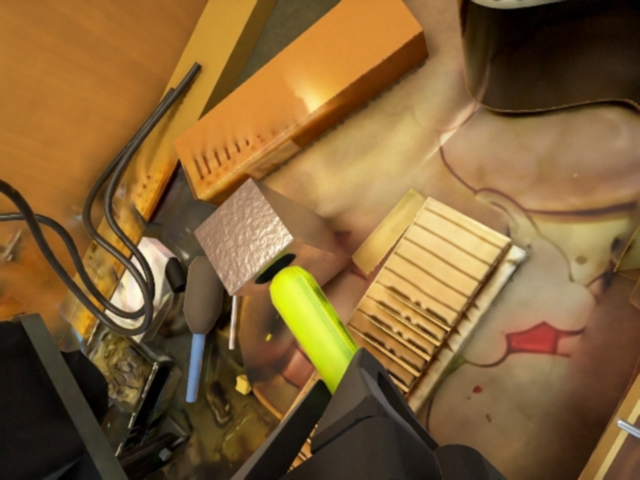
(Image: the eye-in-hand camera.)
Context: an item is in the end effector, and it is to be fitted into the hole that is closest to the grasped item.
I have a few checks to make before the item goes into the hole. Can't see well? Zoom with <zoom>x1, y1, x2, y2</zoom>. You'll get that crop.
<zoom>200, 210, 390, 400</zoom>
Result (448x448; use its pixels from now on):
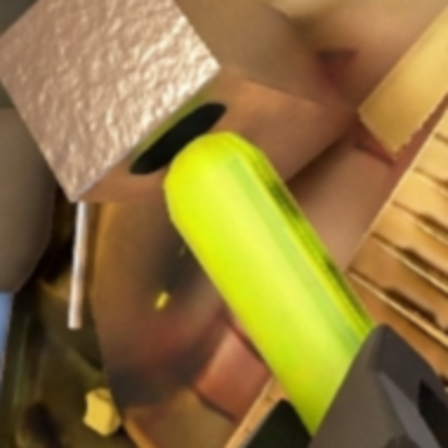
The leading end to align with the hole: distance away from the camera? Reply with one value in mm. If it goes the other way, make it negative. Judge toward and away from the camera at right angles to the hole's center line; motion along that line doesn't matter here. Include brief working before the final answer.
Leading end at x=193, y=149, hole at x=178, y=139
Gap along the axis ≈ 2.4 mm
Pushed straight in, it lands at x=187, y=140
Its miss has a component of 6.3 px further from the camera
Scale that way ≈ 1.62 px/mm
Offset = 6.3 / 1.62 = 3.9 mm
So: -3.9
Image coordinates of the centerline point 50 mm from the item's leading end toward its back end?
x=323, y=346
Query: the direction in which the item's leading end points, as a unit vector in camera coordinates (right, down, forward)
[-0.55, -0.74, 0.38]
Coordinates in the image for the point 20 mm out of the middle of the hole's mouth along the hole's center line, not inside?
x=227, y=215
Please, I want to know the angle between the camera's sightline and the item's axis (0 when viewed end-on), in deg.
69 degrees
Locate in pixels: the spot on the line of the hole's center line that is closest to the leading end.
x=184, y=148
